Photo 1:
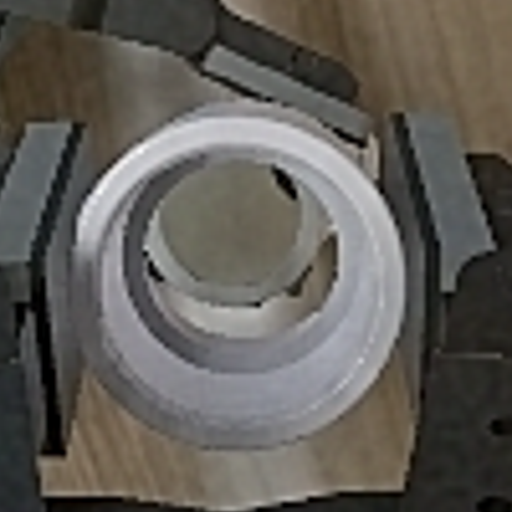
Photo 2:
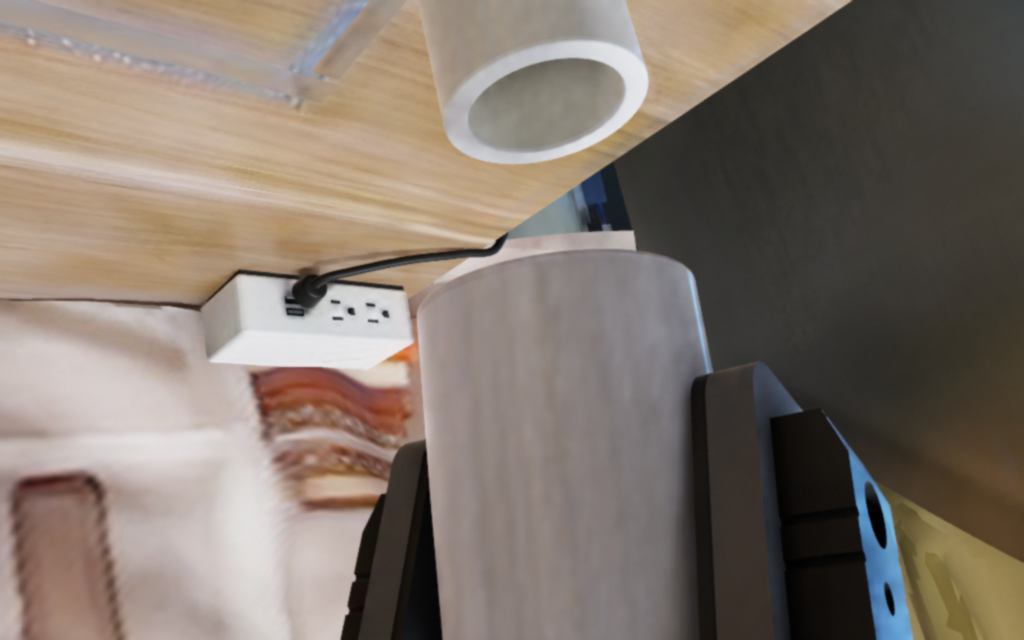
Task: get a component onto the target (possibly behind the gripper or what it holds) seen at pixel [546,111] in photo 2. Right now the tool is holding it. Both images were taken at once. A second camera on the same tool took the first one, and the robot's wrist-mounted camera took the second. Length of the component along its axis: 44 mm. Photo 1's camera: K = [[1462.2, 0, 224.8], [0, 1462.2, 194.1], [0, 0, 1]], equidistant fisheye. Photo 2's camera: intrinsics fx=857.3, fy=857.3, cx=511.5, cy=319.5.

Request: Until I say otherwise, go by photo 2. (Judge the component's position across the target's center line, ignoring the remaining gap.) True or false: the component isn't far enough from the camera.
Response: False

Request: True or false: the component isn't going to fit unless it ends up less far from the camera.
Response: True

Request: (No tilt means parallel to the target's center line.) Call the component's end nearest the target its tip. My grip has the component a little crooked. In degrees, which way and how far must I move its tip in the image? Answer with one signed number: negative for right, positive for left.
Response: 6°

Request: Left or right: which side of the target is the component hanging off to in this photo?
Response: left
